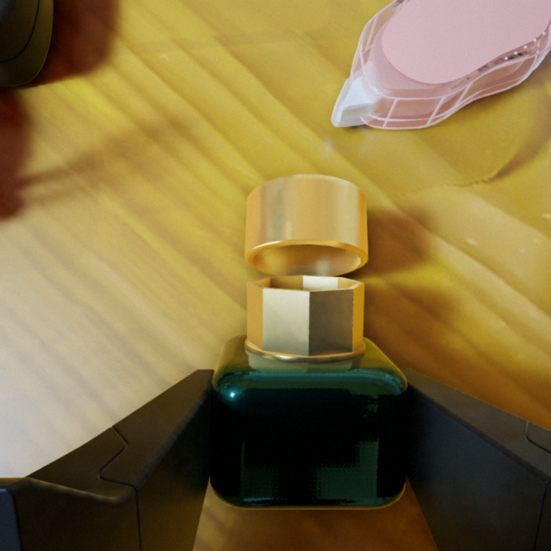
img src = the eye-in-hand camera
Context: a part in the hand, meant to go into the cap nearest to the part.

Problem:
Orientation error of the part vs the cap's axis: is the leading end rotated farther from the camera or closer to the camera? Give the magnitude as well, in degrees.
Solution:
22° closer
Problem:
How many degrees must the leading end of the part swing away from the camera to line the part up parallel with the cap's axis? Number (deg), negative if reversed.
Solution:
22
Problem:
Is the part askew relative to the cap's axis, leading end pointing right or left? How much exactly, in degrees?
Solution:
1° right
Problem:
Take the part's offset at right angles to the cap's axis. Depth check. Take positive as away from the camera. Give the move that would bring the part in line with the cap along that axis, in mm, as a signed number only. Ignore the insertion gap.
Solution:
+12.6
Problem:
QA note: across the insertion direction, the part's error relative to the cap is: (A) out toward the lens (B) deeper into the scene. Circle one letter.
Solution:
A
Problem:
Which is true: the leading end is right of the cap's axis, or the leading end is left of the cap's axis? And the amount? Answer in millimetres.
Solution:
0.0 mm
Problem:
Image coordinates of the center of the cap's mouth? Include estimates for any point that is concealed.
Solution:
(305,262)
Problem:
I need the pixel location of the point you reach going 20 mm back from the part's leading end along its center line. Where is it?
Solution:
(303,370)
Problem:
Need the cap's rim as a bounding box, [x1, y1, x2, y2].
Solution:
[251, 244, 360, 277]
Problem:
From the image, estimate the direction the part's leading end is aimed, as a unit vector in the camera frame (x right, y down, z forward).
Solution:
[0.02, -0.99, -0.10]
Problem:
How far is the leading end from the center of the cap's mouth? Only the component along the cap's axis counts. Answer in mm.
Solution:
8.1 mm
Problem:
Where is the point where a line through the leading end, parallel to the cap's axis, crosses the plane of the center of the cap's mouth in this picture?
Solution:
(305,245)
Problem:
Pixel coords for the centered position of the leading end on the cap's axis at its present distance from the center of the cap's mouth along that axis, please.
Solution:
(305,294)
